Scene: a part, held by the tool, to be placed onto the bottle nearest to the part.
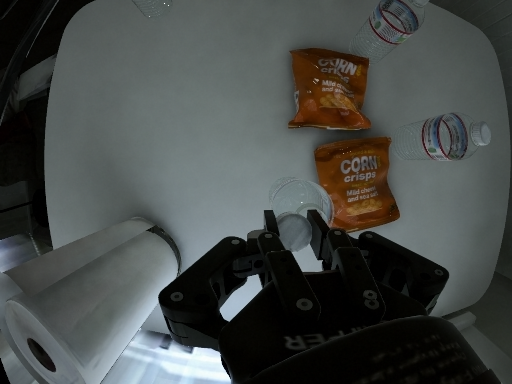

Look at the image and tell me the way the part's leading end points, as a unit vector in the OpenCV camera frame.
[-0.03, -0.02, 1.00]

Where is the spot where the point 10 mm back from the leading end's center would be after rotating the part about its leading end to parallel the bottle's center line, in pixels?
(291, 233)

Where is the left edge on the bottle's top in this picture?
(292, 220)

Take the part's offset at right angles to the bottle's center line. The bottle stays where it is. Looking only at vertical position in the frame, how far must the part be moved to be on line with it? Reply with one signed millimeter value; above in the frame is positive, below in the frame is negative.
+1.4 mm

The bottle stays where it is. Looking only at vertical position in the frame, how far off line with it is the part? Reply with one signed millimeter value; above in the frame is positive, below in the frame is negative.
-1.4 mm

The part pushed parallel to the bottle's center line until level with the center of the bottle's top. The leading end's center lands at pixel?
(286, 222)

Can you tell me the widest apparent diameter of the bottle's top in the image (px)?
34 px

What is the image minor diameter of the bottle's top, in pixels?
32 px

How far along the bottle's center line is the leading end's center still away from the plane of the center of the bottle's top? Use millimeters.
Hard to tell from this far: about 13 to 34 mm. A closer look would settle it.

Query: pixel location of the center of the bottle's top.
(310, 220)

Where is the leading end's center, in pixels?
(289, 230)

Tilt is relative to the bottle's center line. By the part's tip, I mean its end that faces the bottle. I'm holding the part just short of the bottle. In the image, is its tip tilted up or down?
Down

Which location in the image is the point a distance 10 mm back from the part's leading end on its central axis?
(292, 232)

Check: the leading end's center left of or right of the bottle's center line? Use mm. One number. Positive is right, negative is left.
-20.6

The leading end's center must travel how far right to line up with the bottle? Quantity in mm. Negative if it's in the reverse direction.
20.6

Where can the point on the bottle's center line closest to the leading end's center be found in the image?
(316, 227)
